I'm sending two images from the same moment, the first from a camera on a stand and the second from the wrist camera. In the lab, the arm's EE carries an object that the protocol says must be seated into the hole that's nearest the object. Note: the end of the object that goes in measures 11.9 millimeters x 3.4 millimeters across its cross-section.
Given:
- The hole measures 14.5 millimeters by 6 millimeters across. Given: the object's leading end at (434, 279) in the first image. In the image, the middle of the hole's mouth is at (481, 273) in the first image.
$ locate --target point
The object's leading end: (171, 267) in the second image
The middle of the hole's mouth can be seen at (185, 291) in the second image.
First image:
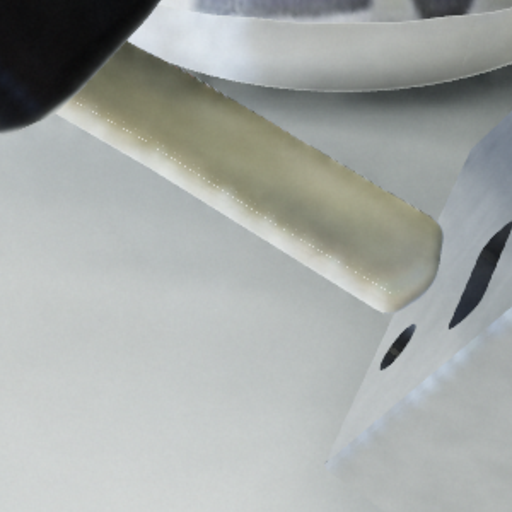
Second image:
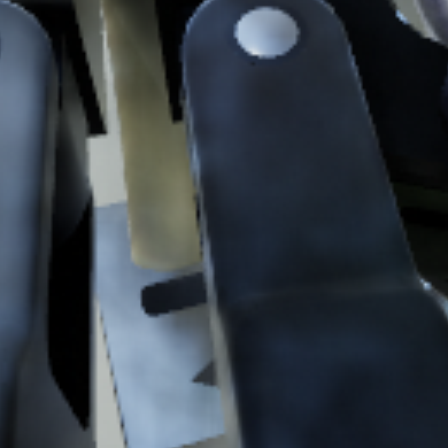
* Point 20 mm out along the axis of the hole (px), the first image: (322, 150)
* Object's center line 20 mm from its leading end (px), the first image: (259, 173)
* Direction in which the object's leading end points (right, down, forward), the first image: [0.85, 0.52, 0.13]
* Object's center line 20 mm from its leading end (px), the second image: (162, 171)
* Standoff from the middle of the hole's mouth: 3.2 mm
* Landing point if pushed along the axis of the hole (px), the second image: (172, 278)
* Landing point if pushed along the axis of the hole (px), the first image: (460, 298)
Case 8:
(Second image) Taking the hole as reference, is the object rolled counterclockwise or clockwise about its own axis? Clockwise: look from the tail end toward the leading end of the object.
Clockwise
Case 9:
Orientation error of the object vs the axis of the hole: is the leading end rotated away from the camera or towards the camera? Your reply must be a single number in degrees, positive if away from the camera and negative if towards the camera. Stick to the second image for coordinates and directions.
-9.3
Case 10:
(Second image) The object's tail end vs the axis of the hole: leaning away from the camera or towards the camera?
Away
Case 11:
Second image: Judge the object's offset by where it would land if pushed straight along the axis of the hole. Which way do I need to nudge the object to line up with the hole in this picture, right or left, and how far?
Right, 2.0 mm
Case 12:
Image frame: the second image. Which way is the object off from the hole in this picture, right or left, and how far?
Left, 2.0 mm
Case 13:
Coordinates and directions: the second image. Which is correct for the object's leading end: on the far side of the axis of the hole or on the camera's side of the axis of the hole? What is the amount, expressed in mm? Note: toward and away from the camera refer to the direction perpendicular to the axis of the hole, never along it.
2.7 mm to the far side
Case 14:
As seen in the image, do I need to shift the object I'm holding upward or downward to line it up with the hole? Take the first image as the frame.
upward
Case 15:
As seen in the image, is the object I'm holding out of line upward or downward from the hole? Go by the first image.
downward
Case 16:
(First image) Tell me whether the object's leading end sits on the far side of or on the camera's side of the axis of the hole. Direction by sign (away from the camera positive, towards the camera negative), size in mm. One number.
0.9
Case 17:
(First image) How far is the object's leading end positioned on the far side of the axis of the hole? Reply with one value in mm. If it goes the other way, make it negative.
0.9
